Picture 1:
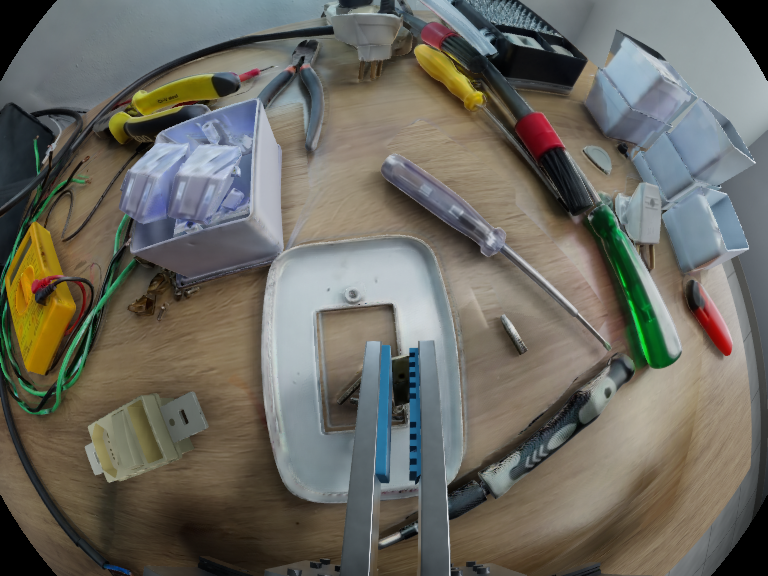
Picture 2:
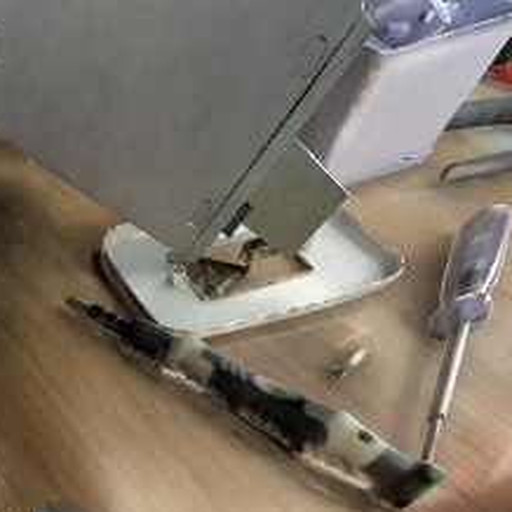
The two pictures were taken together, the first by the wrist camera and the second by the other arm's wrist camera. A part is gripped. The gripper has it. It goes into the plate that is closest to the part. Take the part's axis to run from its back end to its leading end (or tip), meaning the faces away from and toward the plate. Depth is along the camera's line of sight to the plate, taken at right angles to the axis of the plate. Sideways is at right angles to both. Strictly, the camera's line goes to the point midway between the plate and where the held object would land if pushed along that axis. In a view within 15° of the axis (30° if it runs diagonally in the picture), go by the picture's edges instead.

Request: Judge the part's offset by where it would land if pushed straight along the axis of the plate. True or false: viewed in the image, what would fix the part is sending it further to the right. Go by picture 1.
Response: False
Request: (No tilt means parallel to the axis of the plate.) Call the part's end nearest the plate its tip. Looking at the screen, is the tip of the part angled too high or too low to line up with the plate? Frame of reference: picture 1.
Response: Too high
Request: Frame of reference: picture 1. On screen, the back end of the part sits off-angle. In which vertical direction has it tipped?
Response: Down
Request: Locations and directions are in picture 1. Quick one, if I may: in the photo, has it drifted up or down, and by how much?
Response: Down, 5.1 mm
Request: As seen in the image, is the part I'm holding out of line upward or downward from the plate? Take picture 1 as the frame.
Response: downward
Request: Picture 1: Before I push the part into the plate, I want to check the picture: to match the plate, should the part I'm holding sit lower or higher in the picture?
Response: higher
